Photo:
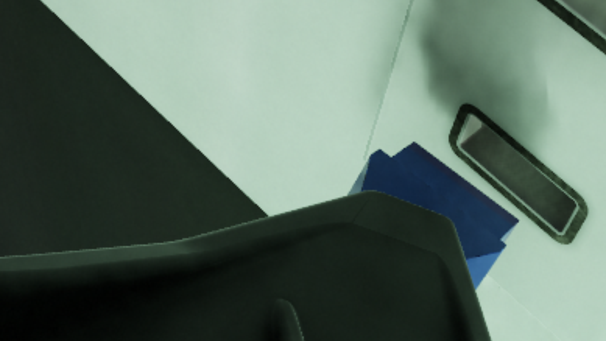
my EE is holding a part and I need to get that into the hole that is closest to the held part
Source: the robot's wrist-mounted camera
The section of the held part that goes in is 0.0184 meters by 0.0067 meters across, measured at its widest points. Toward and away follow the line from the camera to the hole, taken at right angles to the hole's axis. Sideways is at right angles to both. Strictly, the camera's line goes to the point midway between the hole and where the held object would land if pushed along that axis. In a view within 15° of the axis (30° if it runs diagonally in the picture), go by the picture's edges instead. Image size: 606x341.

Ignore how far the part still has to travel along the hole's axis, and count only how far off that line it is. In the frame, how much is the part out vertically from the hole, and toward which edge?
2.8 mm, toward the top edge

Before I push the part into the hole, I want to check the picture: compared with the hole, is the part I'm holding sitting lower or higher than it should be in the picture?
higher

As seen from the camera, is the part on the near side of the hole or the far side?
far

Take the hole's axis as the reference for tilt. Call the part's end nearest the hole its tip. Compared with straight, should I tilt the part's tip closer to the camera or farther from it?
Closer to the camera.

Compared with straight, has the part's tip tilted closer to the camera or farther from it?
Farther from the camera.

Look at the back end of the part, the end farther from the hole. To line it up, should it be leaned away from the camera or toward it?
Away
